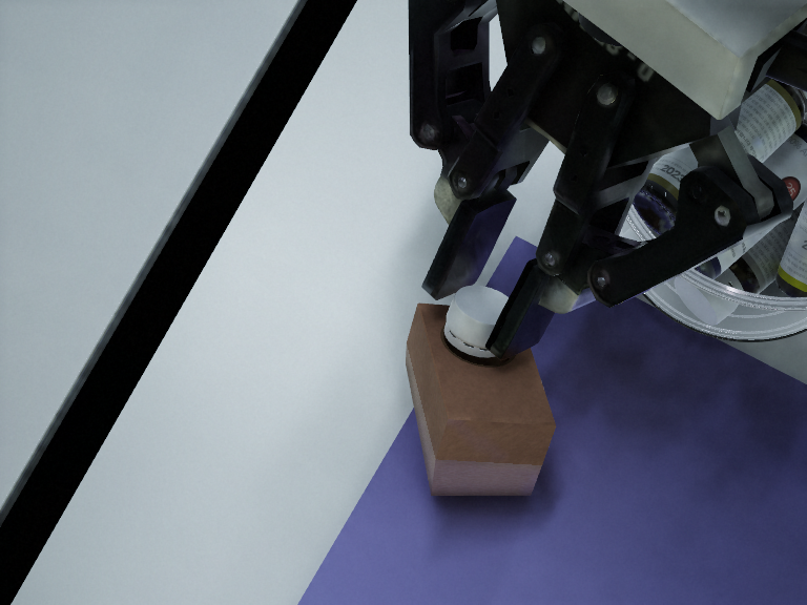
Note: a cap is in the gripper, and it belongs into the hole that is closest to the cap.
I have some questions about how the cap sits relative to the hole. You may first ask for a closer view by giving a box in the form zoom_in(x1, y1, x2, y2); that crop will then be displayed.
zoom_in(370, 260, 540, 430)
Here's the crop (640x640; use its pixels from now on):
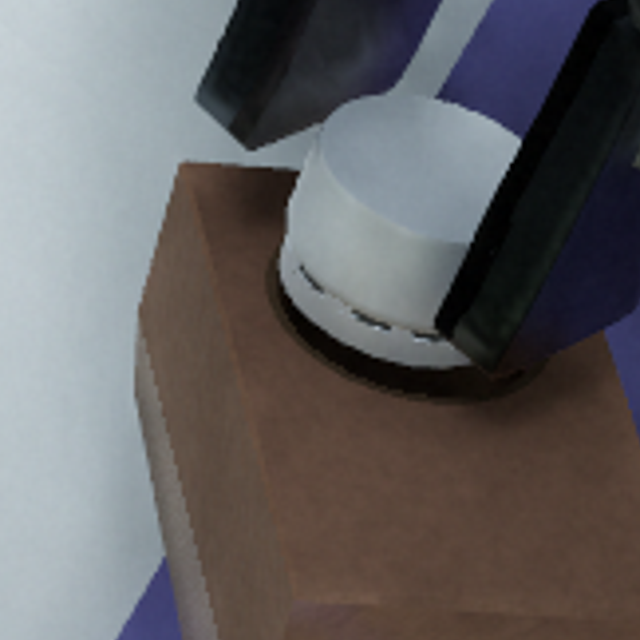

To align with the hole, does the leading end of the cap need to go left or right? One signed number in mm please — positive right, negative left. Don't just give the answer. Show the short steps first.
Leading end at (394, 292), hole at (409, 307)
Gap along the axis ≈ 1.2 mm
Pushed straight in, it lands at (391, 303)
Its miss has a component of 18.9 px left
Scale that way ≈ 11.7 px/mm
Offset = 18.9 / 11.7 = 1.6 mm
=> +1.6
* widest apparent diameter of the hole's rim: 274 px
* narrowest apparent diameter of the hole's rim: 162 px
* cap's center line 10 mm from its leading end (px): (427, 199)
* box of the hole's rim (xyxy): [276, 221, 542, 396]
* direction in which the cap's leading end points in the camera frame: [-0.26, 0.79, 0.55]
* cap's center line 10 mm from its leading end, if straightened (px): (423, 201)
